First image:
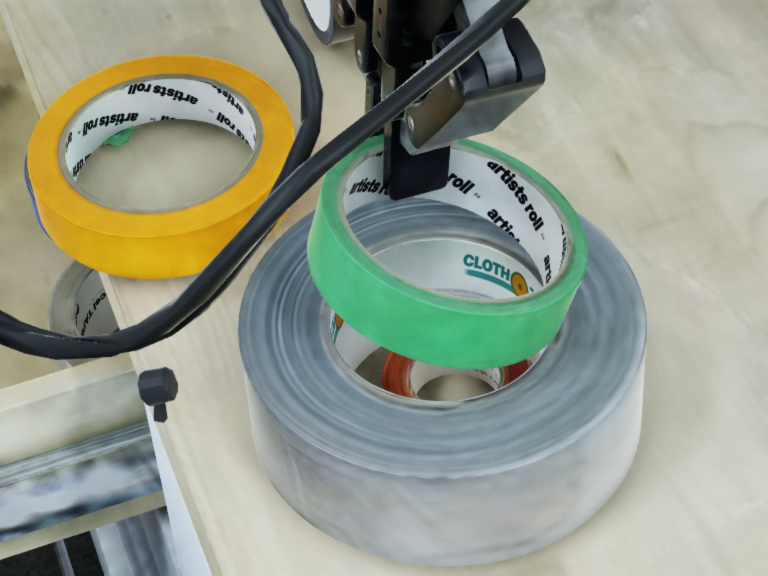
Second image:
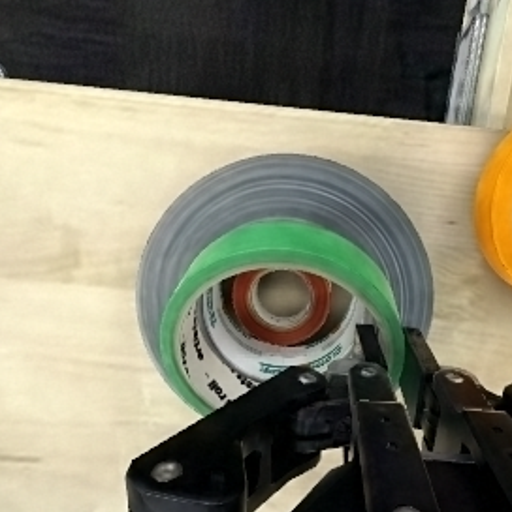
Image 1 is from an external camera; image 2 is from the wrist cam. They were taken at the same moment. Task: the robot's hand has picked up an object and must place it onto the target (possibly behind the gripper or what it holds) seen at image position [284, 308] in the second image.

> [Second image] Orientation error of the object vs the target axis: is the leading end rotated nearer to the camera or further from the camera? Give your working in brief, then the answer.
Leading end at (286, 320)
20 mm back along its center line: (282, 350)
If it were straight, that would be at (283, 336)
The difference has a component of 14.5 px further from the camera
At about 2.48 px/mm, that's 14.5 / 2.48 = 5.8 mm
Its back end leans asin(5.8 / 20) = 17° that way, so its leading end points nearer to the camera
=> nearer
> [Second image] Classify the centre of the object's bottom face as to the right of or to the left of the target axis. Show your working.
Leading end at (286, 320), target at (284, 308)
Gap along the axis ≈ 19.4 mm
Pushed straight on, it lands at (289, 308)
Its miss has a component of 4.1 px to the right
Scale that way ≈ 2.14 px/mm
Offset = 4.1 / 2.14 = 1.9 mm
=> right
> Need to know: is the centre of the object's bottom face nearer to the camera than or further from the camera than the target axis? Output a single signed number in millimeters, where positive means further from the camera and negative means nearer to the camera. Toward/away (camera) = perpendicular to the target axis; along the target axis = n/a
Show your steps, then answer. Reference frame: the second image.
The second image: leading end at (286, 320), target at (284, 308)
The first image: leading end at (436, 273), target at (441, 315)
Let g be the gap along the axis, d the offset away from the second image's camera, and s the offset to the right in the second image
s ≈ 1.9 mm
In the second image it looks 4.8 mm out along the axis: 0.28 g + 0.96 d - 0.02 s = 4.8
In the first image it looks 14.1 mm out along the axis: 0.66 g + 0.19 d + 0.72 s = 14.1
Solving: g = 19.5 mm, d = -0.6 mm
=> -0.6
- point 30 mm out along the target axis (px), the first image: (439, 254)
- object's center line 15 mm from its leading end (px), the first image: (448, 240)
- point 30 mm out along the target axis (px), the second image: (280, 329)
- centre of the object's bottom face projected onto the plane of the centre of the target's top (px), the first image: (437, 311)
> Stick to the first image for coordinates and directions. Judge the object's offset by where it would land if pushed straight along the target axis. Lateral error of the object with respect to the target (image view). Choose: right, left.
Left
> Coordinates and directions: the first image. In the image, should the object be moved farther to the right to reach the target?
Yes
